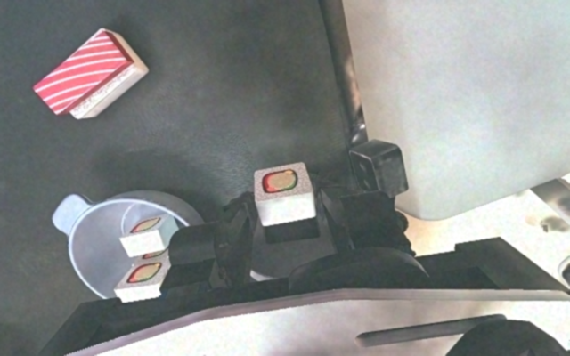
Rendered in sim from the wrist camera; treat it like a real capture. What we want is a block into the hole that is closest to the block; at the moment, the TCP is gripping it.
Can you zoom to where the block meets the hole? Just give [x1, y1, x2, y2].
[240, 150, 360, 270]
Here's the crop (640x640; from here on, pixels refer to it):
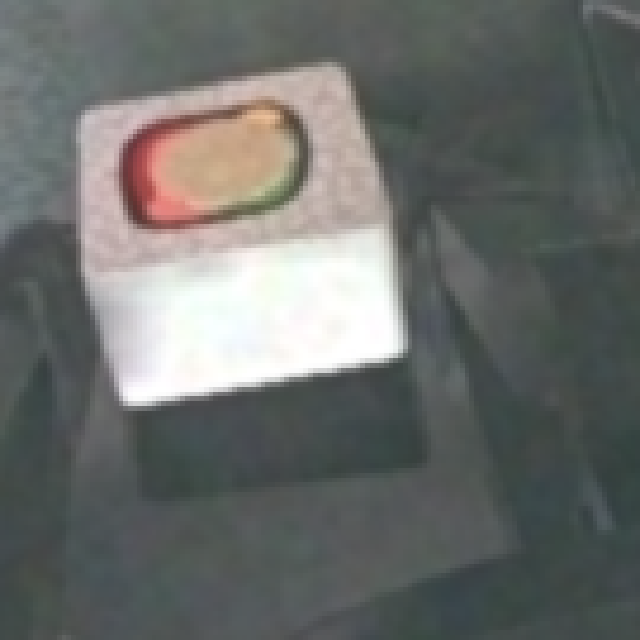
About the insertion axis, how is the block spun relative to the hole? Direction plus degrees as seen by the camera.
CCW 2°
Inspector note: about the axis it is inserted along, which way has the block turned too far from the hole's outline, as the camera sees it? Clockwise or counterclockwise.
counterclockwise
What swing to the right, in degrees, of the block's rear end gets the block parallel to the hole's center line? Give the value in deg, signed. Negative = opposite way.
1
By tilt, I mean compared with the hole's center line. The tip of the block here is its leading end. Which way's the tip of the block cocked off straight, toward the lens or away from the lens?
Toward
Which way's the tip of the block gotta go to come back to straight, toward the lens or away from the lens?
Away
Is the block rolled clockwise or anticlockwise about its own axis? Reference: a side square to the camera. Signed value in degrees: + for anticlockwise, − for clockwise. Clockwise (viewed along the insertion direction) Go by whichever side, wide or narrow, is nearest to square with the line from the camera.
-2
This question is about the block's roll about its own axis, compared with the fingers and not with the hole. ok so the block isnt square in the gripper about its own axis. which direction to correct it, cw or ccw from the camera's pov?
cw
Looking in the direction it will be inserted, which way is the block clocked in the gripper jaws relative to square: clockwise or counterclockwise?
Counterclockwise
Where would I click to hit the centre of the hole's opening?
[264, 354]
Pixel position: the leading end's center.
[249, 287]
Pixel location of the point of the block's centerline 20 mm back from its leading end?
[225, 170]
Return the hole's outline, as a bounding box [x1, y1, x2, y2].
[115, 219, 436, 508]
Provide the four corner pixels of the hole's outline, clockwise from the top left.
[115, 258], [384, 219], [436, 464], [125, 508]
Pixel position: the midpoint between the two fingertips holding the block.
[234, 207]
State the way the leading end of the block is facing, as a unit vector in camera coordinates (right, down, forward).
[0.16, 0.81, 0.57]
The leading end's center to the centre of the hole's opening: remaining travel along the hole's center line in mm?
15.6 mm
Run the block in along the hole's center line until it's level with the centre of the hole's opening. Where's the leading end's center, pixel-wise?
[260, 349]
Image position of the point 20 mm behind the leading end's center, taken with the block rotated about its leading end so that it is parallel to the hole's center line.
[232, 195]
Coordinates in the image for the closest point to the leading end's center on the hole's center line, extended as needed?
[253, 292]
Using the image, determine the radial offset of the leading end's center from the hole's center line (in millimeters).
0.9 mm
